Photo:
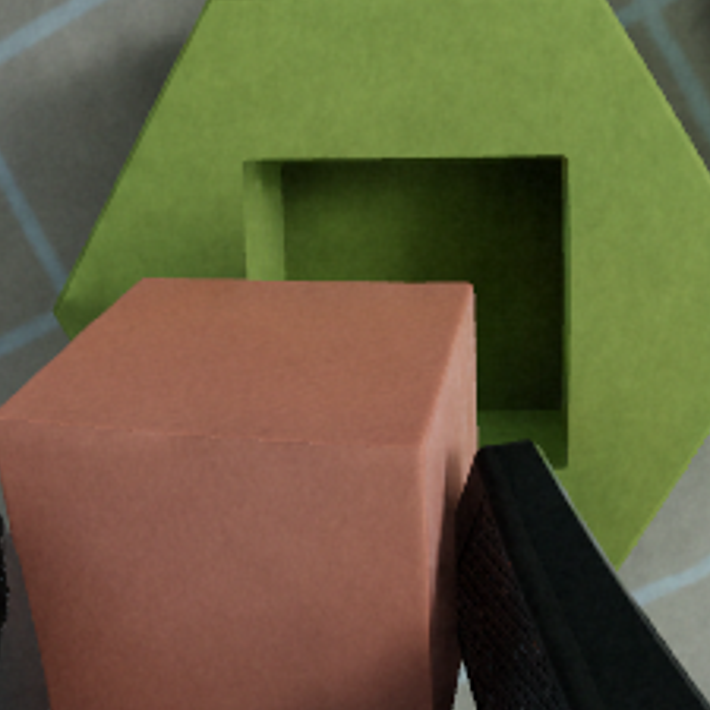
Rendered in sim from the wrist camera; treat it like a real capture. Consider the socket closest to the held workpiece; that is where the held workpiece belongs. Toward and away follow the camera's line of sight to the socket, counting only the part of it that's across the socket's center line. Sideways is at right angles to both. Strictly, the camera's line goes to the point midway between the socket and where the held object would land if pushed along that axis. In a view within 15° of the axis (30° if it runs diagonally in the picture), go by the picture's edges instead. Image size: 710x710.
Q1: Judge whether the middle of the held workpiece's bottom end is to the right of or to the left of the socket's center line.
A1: Left
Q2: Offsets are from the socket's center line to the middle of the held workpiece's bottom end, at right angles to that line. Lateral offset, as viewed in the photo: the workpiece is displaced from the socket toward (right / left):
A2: Left
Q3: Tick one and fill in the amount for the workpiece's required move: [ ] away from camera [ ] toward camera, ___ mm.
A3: Toward camera, 13.2 mm
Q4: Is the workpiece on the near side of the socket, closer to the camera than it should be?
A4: No
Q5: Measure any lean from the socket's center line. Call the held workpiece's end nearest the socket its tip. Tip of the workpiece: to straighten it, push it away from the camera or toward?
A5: Away
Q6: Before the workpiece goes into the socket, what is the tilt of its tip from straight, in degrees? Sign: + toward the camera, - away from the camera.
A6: +8°
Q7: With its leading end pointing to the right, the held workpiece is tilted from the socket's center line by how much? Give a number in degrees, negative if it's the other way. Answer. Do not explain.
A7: 0
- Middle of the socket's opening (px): (407, 319)
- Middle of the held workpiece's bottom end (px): (314, 432)
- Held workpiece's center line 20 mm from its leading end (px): (263, 530)
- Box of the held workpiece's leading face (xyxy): [141, 275, 481, 576]
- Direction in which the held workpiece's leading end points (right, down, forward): [0.23, -0.16, 0.96]
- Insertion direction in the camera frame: [0.18, -0.03, 0.98]
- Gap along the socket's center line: 8.9 mm
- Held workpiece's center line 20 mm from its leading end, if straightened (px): (275, 506)
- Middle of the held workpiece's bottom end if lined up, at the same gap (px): (399, 340)
